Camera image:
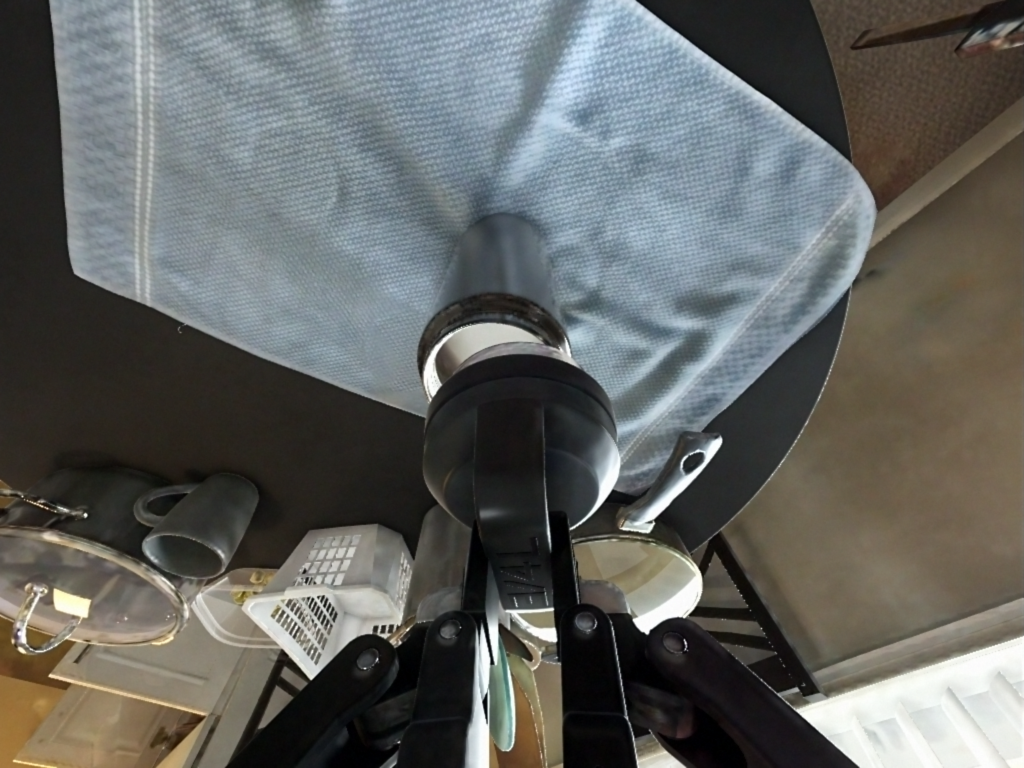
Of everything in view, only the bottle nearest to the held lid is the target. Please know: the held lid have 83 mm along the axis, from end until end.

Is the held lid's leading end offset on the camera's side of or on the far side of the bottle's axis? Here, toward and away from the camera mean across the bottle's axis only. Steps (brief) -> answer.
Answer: Leading end at [519, 404], bottle at [493, 385]
Gap along the axis ≈ 24.3 mm
Pushed straight in, it lands at [518, 375]
Its miss has a component of 10.5 px towards the camera
Scale that way ≈ 1.63 px/mm
Offset = 10.5 / 1.63 = 6.4 mm
So: camera's side
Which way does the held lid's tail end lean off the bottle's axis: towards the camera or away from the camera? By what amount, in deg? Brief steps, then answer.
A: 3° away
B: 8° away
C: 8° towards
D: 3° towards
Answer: If it were straight, the held lid would be seen about 37° from end-on
It's seen about 40° from end-on
Its tail end leans 40 - 37 = 3° away from the camera, so its leading end points towards the camera
So: A
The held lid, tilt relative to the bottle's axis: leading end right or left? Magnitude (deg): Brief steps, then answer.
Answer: Leading end at [519, 404]
50 mm back along its center line: [521, 492]
If it were straight, that would be at [521, 487]
The difference has a component of 0.4 px left
At about 2.76 px/mm, that's 0.4 / 2.76 = 0.1 mm
Its tail end leans asin(0.1 / 50) = 0° that way
So: 0°
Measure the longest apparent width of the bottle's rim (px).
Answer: 136 px
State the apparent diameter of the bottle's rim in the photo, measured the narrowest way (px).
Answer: 112 px
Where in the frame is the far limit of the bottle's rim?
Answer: [493, 437]
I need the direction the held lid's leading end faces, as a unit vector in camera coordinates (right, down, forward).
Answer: [0.00, -0.60, 0.80]
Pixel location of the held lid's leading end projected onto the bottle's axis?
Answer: [491, 414]
